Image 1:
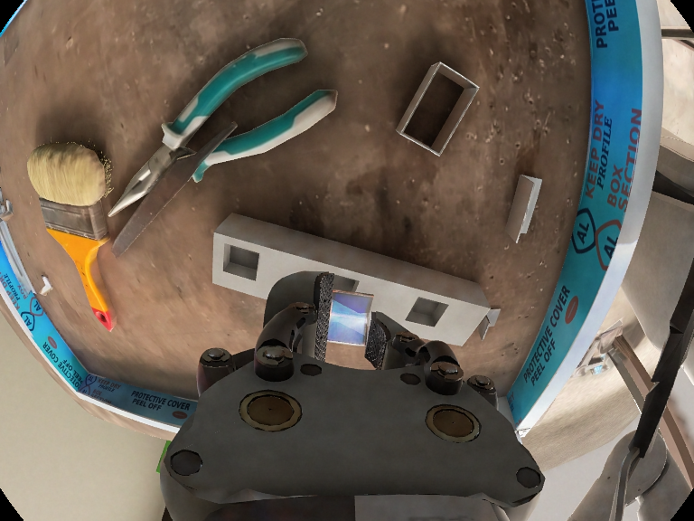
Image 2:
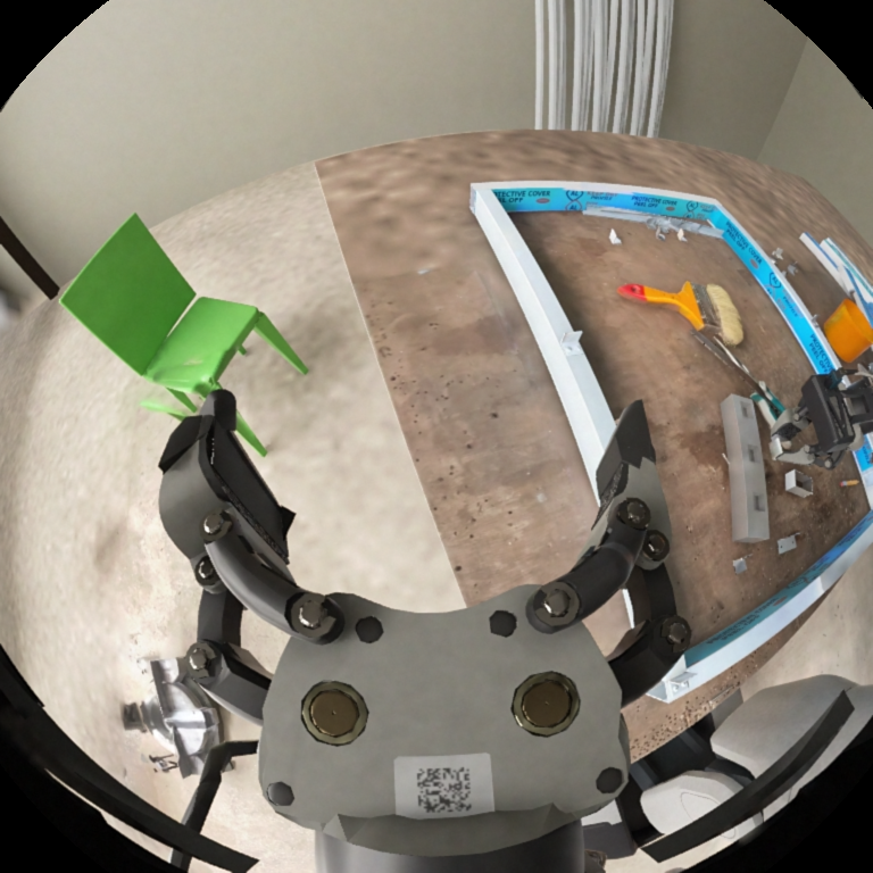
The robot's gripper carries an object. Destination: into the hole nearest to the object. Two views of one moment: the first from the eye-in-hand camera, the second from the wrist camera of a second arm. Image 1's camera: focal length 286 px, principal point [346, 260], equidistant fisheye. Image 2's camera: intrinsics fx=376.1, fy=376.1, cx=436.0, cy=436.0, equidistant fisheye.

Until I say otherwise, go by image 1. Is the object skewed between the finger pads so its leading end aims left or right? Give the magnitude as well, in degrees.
1 degree right

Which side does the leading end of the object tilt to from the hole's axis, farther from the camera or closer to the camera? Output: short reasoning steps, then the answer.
If it were straight, the object would be seen about 41° from end-on
It's seen about 45° from end-on
Its tail end leans 45 - 41 = 4° farther from the camera, so its leading end points closer to the camera
Answer: closer

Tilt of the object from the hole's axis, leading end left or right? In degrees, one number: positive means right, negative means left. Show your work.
Leading end at [350, 305]
10 mm back along its center line: [349, 318]
If it were straight, that would be at [349, 317]
The difference has a component of 0.1 px left
At about 1.99 px/mm, that's 0.1 / 1.99 = 0.1 mm
Its tail end leans asin(0.1 / 10) = 1° that way, so its leading end points right
Answer: +1

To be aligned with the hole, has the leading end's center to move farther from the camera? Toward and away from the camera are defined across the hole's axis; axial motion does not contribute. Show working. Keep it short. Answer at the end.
Image 1: leading end at [350, 305], hole at [336, 289]
Image 2: leading end at [775, 451], hole at [754, 453]
Let g be the gap along the axis, d the offset away from image 1's camera, and s the offset to the right in image 1
s ≈ 9.0 mm
In image 1 it looks 7.1 mm out along the axis: 0.62 g + 0.79 d - 0.03 s = 7.1
In image 2 it looks 27.6 mm out along the axis: 0.77 g - 0.62 d - 0.18 s = 27.6
Solving: g = 27.9 mm, d = -12.5 mm
Answer: yes

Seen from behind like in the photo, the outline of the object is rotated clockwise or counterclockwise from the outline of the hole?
counterclockwise

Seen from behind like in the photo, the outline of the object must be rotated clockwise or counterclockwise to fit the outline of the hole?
clockwise

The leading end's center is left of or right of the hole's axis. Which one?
right

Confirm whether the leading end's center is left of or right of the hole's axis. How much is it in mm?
9.0 mm right
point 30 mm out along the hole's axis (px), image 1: [332, 322]
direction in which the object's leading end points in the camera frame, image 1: [0.06, -0.58, 0.81]
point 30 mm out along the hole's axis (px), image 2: [768, 444]
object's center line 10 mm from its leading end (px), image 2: [780, 448]
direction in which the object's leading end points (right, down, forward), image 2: [0.09, 0.40, 0.91]
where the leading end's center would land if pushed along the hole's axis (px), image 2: [761, 459]
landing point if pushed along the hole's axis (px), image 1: [352, 274]

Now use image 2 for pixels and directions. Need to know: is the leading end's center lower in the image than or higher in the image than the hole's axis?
lower

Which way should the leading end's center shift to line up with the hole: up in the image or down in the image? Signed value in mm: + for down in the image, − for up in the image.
-11.9
